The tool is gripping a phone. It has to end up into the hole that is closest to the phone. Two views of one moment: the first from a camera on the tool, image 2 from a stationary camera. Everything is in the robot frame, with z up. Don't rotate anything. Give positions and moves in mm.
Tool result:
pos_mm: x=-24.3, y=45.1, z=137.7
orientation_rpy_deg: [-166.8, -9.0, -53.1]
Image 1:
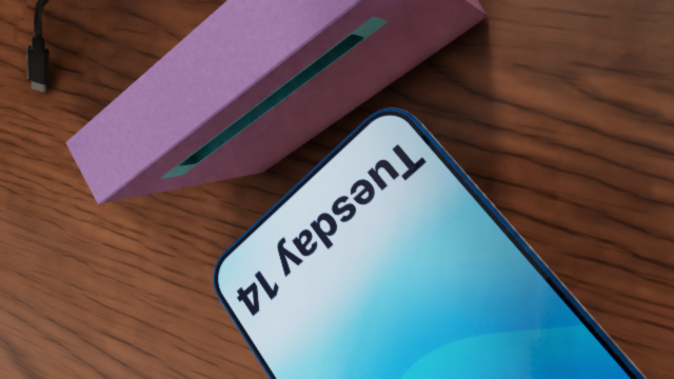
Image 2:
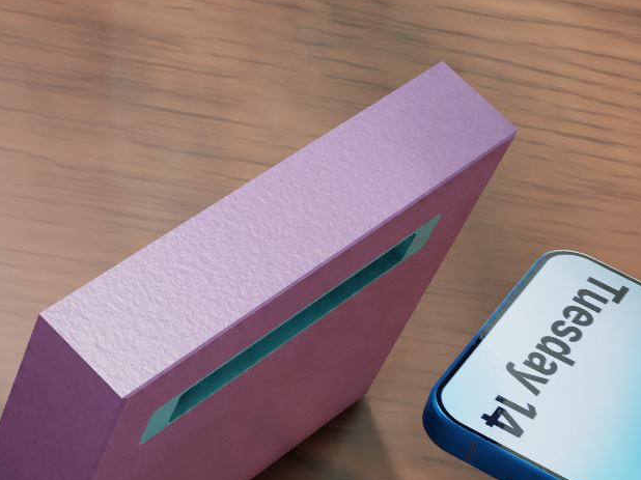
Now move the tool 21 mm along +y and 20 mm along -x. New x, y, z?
x=-44.3, y=66.1, z=137.7
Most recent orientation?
[-166.8, -9.0, -53.1]
